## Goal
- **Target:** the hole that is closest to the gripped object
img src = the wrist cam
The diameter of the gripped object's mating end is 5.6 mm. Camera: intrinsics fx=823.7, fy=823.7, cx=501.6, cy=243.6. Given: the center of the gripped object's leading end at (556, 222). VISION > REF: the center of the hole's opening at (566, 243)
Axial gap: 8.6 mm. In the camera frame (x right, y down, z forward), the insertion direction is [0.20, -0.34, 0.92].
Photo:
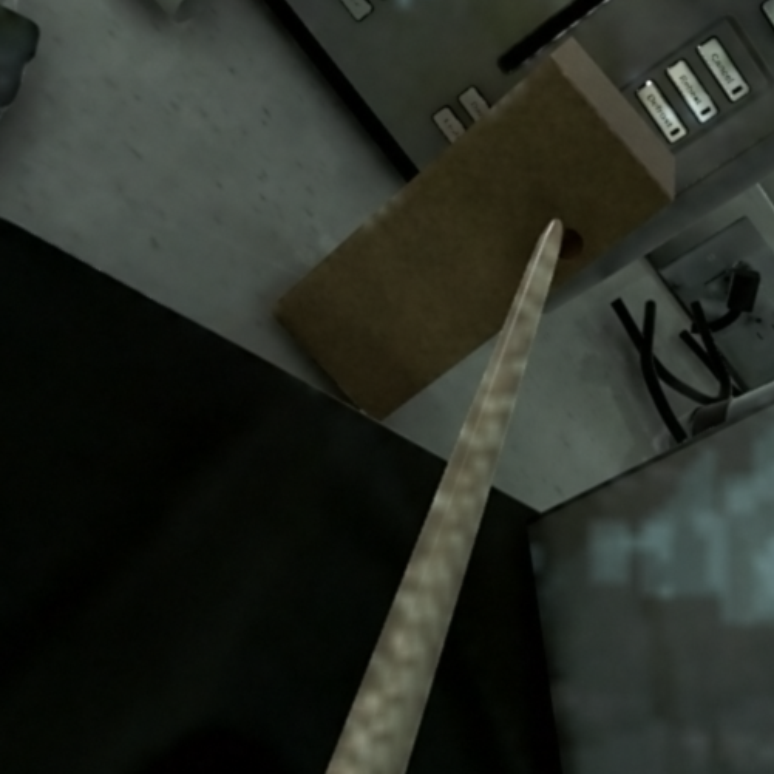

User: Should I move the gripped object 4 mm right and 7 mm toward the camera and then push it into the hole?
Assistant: No. That move goes the wrong way. Shift the gripped object 4 mm right and 7 mm away from the camera. Then push it straight in.

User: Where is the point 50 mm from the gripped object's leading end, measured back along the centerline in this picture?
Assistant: (526, 308)

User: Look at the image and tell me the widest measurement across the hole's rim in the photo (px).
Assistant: 33 px

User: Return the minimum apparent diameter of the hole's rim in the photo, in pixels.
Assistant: 31 px

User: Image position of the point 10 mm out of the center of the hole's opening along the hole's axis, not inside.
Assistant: (561, 257)

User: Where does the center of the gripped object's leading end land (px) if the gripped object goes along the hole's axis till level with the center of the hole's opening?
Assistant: (561, 212)
